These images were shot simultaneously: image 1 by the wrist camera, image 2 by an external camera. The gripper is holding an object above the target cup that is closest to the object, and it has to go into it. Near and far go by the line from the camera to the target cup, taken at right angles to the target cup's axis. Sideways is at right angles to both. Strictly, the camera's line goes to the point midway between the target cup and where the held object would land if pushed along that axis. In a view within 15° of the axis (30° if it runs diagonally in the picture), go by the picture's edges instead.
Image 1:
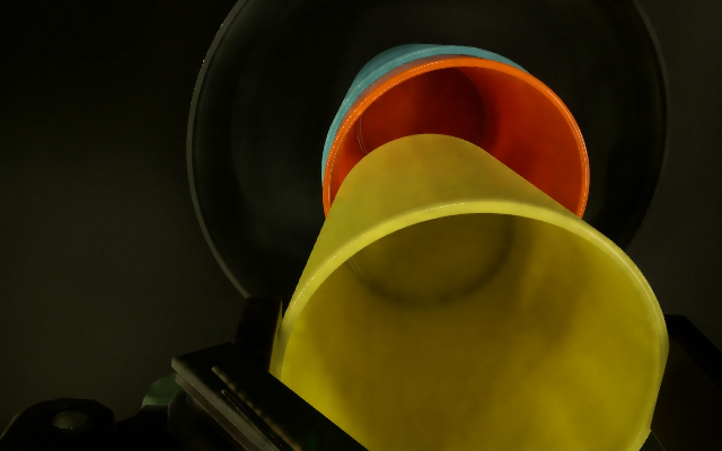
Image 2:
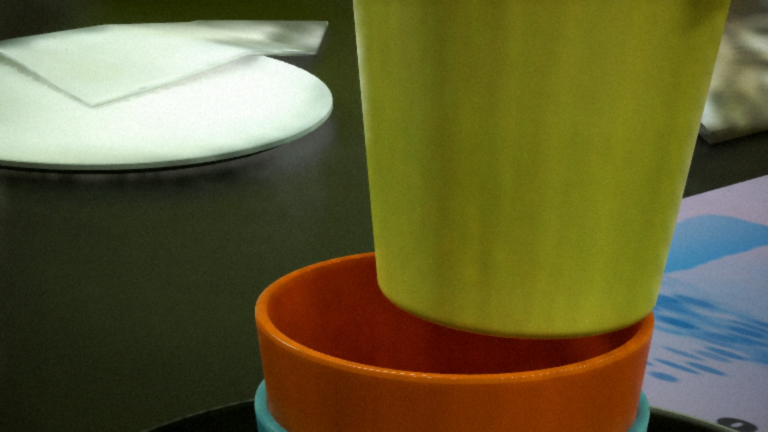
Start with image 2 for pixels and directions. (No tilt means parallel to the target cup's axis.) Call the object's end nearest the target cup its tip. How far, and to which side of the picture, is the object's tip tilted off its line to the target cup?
2° to the left
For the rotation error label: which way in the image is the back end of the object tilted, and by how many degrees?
Right, 2°
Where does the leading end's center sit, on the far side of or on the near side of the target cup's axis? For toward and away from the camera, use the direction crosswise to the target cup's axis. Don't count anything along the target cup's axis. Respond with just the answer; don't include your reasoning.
Far side
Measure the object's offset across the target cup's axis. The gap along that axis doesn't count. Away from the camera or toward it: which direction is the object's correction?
Toward the camera.
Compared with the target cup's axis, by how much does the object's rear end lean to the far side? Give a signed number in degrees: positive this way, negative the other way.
0
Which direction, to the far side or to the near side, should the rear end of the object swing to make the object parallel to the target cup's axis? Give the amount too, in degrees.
0 degrees
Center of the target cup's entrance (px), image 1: (457, 193)
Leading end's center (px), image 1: (424, 223)
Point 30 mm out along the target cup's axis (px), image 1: (478, 231)
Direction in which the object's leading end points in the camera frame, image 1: [-0.03, -0.39, 0.92]
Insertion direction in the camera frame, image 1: [-0.07, -0.37, 0.93]
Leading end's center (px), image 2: (516, 295)
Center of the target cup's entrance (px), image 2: (455, 308)
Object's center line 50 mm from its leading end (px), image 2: (535, 48)
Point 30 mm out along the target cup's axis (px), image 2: (458, 160)
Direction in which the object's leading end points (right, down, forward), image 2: [-0.06, 0.95, 0.29]
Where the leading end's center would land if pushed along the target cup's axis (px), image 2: (516, 302)
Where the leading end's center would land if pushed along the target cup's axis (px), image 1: (424, 221)
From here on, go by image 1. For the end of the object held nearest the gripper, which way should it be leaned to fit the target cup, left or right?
right
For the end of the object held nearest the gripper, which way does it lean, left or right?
left
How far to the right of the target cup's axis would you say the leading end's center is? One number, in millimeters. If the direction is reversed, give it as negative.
-12
